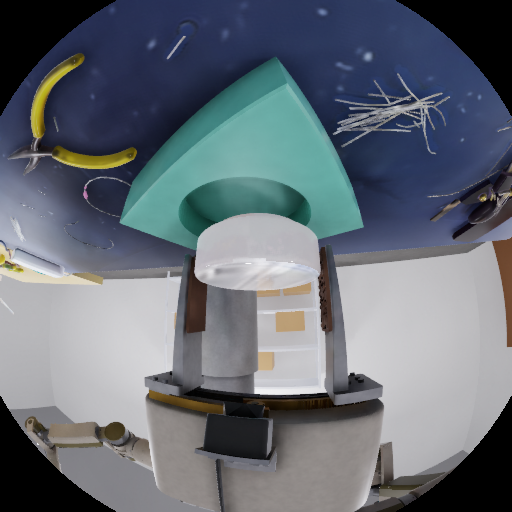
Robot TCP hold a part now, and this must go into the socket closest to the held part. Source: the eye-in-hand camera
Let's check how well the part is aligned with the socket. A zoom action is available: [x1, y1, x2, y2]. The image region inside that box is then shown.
[110, 140, 330, 360]
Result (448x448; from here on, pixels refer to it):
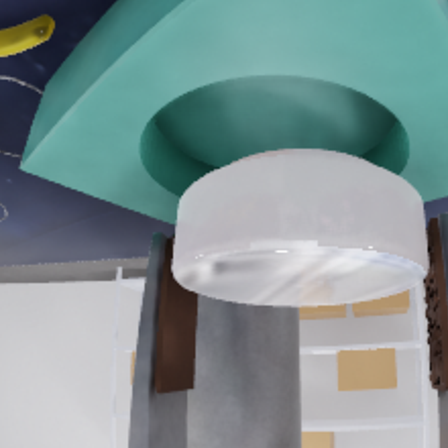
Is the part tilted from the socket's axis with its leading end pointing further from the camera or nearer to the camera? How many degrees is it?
further, 1°
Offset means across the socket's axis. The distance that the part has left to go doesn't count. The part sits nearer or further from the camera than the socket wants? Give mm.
Further, 16.7 mm.
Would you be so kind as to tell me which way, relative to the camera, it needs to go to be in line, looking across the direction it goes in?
Toward the camera
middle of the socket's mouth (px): (274, 165)
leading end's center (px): (301, 197)
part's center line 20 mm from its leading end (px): (301, 255)
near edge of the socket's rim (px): (268, 74)
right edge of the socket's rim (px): (405, 165)
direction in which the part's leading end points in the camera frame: [0.00, -0.94, 0.34]
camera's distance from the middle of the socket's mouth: 12.3 cm
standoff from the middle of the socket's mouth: 3.1 mm
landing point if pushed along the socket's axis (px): (300, 189)
